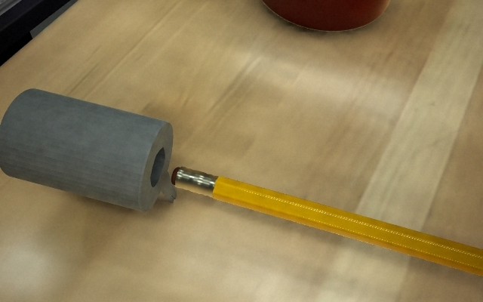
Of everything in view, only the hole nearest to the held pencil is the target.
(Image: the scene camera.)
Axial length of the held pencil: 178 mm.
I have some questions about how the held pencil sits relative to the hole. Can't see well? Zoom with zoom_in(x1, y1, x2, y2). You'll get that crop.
zoom_in(140, 110, 280, 250)
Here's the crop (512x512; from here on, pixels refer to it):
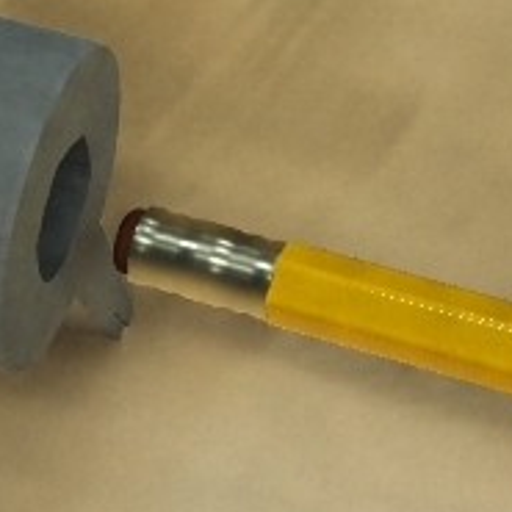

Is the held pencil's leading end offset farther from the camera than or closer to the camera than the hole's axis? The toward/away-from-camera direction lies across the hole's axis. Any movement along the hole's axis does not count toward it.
Farther

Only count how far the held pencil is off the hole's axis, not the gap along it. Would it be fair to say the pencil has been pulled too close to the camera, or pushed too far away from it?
pushed

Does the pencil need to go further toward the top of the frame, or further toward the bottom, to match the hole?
Further toward the top

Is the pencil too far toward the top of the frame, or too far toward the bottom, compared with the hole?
Too far toward the bottom

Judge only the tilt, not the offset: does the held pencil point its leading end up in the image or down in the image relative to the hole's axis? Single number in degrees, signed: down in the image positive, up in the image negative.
-1

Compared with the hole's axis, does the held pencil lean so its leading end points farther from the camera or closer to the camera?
Farther

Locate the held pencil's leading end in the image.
[123, 238]

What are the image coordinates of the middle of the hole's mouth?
[65, 207]

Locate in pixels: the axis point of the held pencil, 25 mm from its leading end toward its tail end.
[385, 312]

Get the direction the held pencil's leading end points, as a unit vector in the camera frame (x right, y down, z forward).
[-0.95, -0.25, 0.17]

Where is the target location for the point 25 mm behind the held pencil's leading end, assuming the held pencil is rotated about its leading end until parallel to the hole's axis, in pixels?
[389, 307]

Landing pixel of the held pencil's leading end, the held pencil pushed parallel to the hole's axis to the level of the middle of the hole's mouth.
[81, 227]
